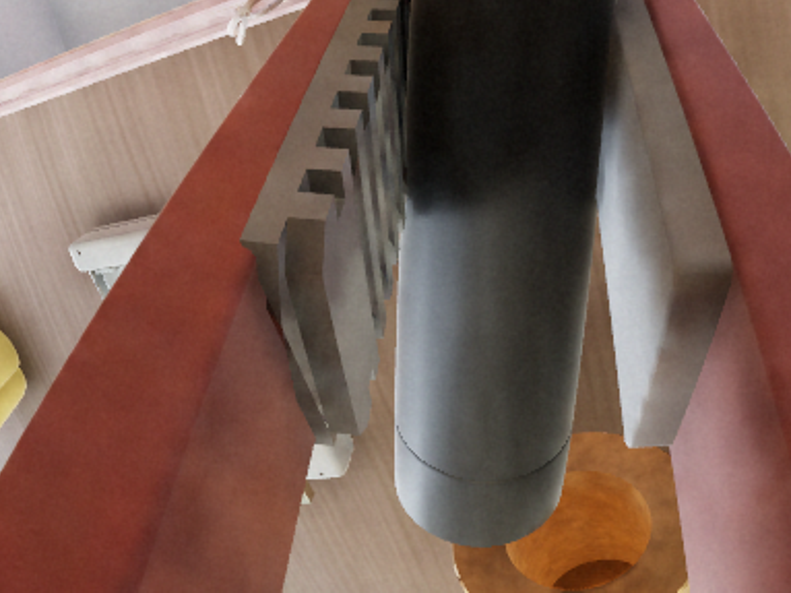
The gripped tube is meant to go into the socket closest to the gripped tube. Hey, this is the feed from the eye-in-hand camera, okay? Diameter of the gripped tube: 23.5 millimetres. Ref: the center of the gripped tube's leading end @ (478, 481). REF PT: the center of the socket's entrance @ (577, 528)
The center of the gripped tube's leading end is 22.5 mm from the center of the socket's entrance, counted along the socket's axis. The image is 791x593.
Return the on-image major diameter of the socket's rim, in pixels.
148 px
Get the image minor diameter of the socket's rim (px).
118 px
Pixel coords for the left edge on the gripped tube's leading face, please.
(396, 493)
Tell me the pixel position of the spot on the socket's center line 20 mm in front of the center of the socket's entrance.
(559, 467)
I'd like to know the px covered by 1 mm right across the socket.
6.1
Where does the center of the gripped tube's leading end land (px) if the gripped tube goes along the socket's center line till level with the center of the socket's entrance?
(509, 547)
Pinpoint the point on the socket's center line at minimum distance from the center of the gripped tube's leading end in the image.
(556, 458)
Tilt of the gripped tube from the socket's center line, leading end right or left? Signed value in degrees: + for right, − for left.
-14
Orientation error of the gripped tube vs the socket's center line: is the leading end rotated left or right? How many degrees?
Left, 14°
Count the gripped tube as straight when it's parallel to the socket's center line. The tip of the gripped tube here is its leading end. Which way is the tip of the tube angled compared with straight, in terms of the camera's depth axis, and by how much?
Away from the camera, 5°
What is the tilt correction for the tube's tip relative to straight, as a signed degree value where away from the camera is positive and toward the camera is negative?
-5°
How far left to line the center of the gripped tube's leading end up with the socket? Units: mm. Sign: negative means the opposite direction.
-11.5
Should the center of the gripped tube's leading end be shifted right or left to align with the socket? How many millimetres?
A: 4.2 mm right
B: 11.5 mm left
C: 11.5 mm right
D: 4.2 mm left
C
